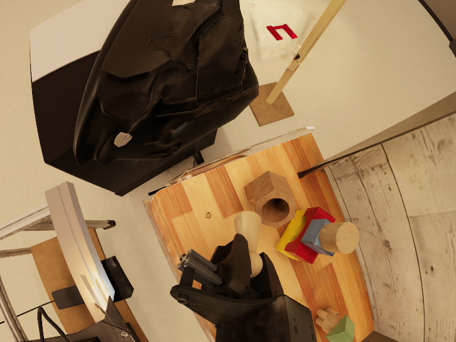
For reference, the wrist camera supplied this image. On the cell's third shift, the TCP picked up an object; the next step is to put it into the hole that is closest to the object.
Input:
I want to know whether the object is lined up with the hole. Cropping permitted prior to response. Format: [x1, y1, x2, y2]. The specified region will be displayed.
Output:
[180, 140, 320, 280]
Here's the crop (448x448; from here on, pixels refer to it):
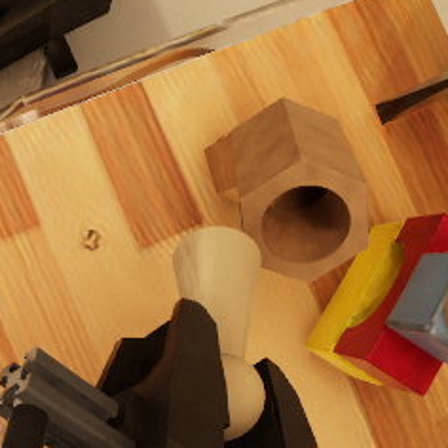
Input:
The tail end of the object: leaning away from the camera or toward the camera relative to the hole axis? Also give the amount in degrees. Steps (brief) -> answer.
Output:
Leading end at [216, 260]
20 mm back along its center line: [217, 309]
If it were straight, that would be at [218, 305]
The difference has a component of 5.0 px away from the camera
At about 3.12 px/mm, that's 5.0 / 3.12 = 1.6 mm
Its tail end leans asin(1.6 / 20) = 5° that way, so its leading end points toward the camera
=> away, 5°
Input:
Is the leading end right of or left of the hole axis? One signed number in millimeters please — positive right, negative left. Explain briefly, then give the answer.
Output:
Leading end at [216, 260], hole at [306, 225]
Gap along the axis ≈ 15.6 mm
Pushed straight in, it lands at [215, 231]
Its miss has a component of 90.5 px left
Scale that way ≈ 3.41 px/mm
Offset = 90.5 / 3.41 = 26.5 mm
=> -26.5
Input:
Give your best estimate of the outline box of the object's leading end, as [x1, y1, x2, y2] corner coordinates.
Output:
[172, 225, 260, 294]
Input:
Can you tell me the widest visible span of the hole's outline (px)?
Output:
91 px
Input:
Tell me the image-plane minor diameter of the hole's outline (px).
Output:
76 px
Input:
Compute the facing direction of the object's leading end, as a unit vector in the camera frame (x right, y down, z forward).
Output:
[0.06, -0.43, 0.90]
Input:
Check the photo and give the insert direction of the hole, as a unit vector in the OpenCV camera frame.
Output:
[0.06, -0.36, 0.93]
